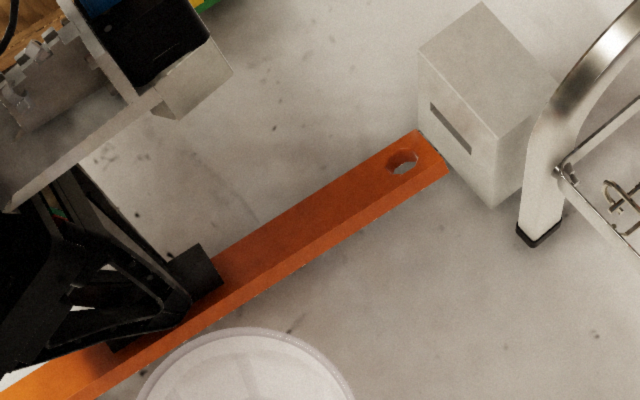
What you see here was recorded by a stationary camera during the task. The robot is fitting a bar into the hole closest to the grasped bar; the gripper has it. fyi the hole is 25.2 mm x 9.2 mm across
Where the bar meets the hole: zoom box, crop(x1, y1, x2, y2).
crop(190, 0, 550, 360)
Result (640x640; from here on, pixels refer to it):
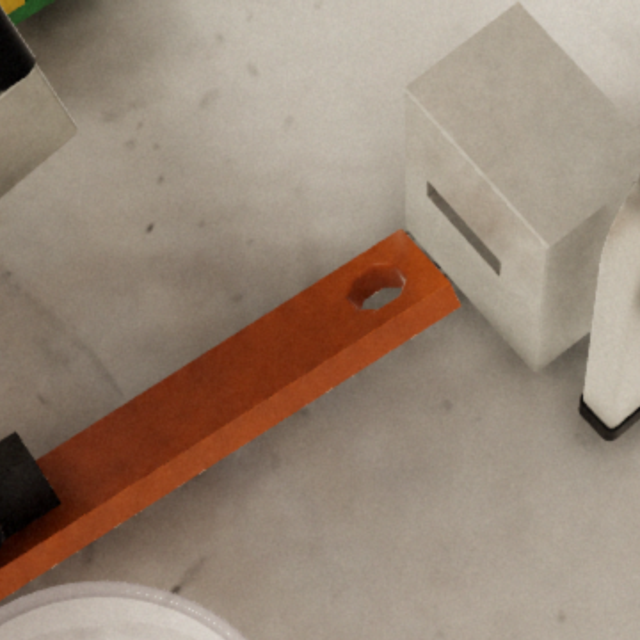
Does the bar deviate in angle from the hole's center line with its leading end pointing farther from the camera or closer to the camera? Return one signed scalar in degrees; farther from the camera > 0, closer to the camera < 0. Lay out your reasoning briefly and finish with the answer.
If it were straight, the bar would be seen about 77° from end-on
It's seen about 81° from end-on
Its rear end leans 81 - 77 = 4° farther from the camera, so its leading end points closer to the camera
Final answer: -4
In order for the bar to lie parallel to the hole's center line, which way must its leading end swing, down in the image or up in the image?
up
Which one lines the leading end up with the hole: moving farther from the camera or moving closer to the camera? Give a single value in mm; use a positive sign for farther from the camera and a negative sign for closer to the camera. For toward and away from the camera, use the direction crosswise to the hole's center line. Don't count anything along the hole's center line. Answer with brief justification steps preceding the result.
Leading end at [431, 266], hole at [463, 228]
Gap along the axis ≈ 11.6 mm
Pushed straight in, it lands at [472, 235]
Its miss has a component of 2.7 px closer to the camera
Scale that way ≈ 1.12 px/mm
Offset = 2.7 / 1.12 = 2.4 mm
Final answer: 2.4
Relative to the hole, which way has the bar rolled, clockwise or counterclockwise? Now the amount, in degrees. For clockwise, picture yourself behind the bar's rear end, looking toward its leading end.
counterclockwise, 31°
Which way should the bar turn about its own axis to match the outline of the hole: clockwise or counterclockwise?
clockwise
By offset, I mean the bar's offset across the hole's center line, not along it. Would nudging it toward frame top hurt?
No
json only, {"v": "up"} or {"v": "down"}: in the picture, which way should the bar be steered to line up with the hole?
{"v": "up"}
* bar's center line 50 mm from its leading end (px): [239, 388]
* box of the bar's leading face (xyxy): [401, 227, 462, 306]
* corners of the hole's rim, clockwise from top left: [427, 180], [500, 262], [499, 277], [427, 195]
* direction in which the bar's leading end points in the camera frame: [0.84, -0.53, 0.08]
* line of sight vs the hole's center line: 76°
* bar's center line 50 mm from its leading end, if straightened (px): [252, 404]
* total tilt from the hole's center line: 7°
